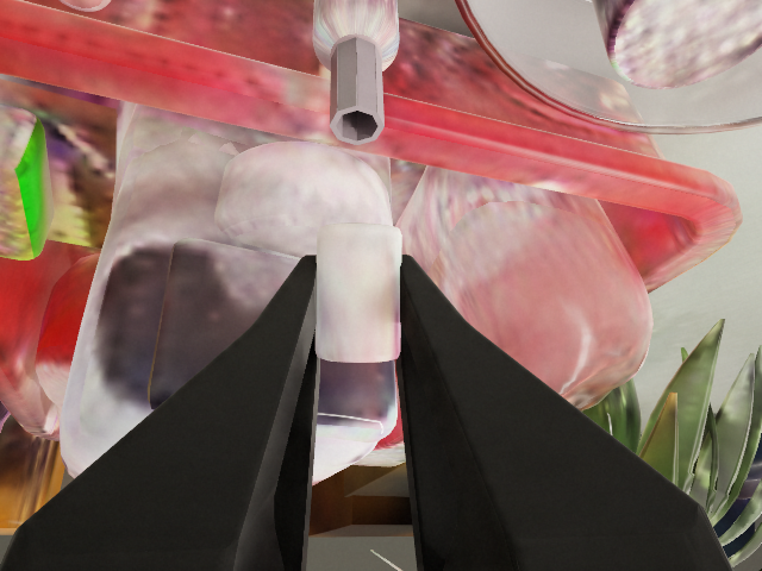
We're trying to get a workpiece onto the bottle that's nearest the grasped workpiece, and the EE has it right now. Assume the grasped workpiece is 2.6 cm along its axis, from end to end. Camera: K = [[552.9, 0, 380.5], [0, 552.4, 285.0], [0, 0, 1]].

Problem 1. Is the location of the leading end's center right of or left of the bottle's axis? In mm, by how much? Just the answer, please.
right, 0.3 mm
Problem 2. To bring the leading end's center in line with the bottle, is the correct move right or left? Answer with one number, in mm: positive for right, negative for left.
-0.3
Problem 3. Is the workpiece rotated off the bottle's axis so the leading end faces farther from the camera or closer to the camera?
closer
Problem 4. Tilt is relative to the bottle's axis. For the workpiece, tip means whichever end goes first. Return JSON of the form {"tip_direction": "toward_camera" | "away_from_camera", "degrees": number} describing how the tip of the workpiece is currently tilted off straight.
{"tip_direction": "toward_camera", "degrees": 26.6}
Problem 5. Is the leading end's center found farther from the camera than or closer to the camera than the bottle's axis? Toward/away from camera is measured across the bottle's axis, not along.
closer
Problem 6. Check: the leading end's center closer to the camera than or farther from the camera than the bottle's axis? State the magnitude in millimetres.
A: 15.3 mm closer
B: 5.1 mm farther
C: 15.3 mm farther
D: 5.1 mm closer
D
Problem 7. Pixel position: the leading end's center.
(359, 227)
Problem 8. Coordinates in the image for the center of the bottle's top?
(357, 126)
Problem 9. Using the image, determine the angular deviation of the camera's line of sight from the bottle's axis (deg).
45.9°
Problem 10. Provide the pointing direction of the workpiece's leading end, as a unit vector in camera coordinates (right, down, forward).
[0.01, -1.00, 0.03]
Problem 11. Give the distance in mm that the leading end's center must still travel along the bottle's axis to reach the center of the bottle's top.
31.9 mm
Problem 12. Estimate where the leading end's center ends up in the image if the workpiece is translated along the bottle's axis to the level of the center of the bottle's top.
(358, 110)
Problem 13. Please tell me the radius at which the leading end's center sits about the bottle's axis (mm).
5.1 mm
